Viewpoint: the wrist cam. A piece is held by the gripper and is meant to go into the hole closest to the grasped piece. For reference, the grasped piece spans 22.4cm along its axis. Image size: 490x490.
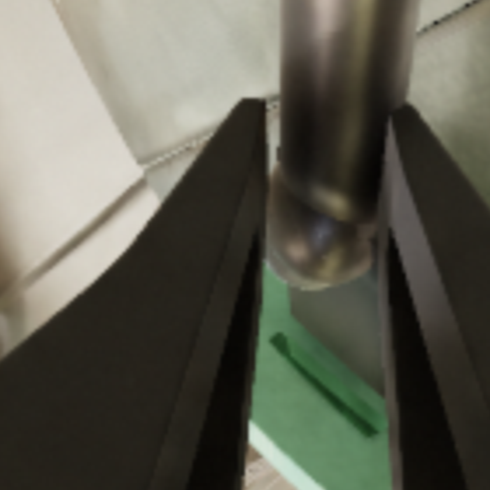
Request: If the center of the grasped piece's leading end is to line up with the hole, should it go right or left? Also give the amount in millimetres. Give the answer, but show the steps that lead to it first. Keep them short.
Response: Leading end at (339, 357), hole at (323, 383)
Gap along the axis ≈ 2.5 mm
Pushed straight in, it lands at (340, 362)
Its miss has a component of 20.8 px right
Scale that way ≈ 4.78 px/mm
Offset = 20.8 / 4.78 = 4.4 mm
Answer: 4.4 mm left
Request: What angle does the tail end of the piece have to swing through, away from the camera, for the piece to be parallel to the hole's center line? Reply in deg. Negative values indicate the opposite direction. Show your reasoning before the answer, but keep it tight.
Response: Leading end at (339, 357)
50 mm back along its center line: (351, 220)
If it were straight, that would be at (320, 218)
The difference has a component of 6.2 px toward the camera
At about 4.88 px/mm, that's 6.2 / 4.88 = 1.3 mm
Its tail end leans asin(1.3 / 50) = 1° that way, so its leading end points away from the camera
Answer: 1
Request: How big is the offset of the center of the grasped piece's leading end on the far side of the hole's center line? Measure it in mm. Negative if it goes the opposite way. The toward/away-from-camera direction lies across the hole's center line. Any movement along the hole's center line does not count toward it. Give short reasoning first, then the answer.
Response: Leading end at (339, 357), hole at (323, 383)
Gap along the axis ≈ 2.5 mm
Pushed straight in, it lands at (340, 362)
Its miss has a component of 18.3 px away from the camera
Scale that way ≈ 3.97 px/mm
Offset = 18.3 / 3.97 = 4.6 mm
Answer: 4.6
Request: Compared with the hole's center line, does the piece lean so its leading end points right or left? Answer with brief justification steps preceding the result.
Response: Leading end at (339, 357)
50 mm back along its center line: (351, 220)
If it were straight, that would be at (320, 218)
The difference has a component of 29.6 px right
At about 6.5 px/mm, that's 29.6 / 6.5 = 4.6 mm
Its tail end leans asin(4.6 / 50) = 5° that way, so its leading end points left
Answer: left
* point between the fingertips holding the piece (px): (324, 134)
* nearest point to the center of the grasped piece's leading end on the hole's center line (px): (322, 379)
